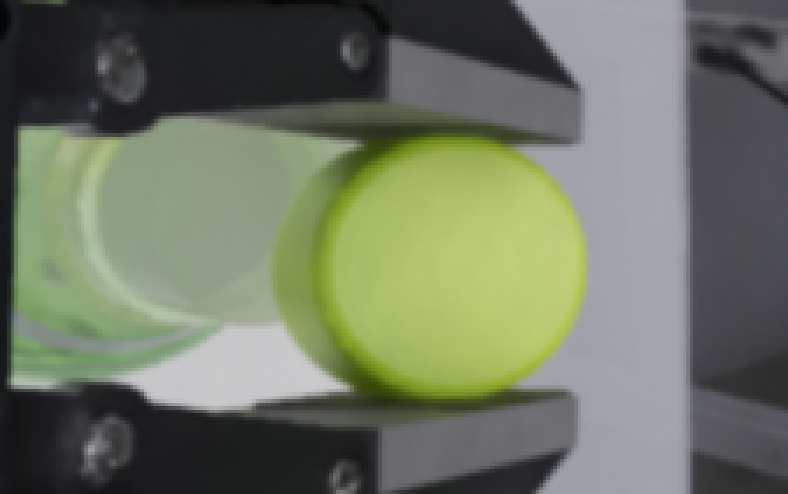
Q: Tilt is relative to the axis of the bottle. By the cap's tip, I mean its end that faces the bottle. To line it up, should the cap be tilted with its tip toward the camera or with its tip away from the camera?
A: Tilt it 16° with its tip toward the camera.
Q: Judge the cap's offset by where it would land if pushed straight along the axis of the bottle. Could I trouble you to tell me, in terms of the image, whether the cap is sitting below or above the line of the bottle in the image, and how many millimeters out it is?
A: Below, 2 mm
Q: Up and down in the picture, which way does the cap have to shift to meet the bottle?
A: Up
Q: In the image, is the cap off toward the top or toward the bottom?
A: Bottom
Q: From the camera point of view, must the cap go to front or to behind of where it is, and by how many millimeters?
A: To front, 6 mm
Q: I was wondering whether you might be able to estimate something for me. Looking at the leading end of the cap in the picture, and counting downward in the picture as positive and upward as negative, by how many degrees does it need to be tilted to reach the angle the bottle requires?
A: -6°
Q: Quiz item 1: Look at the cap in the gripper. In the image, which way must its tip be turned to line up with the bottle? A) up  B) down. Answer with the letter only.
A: A
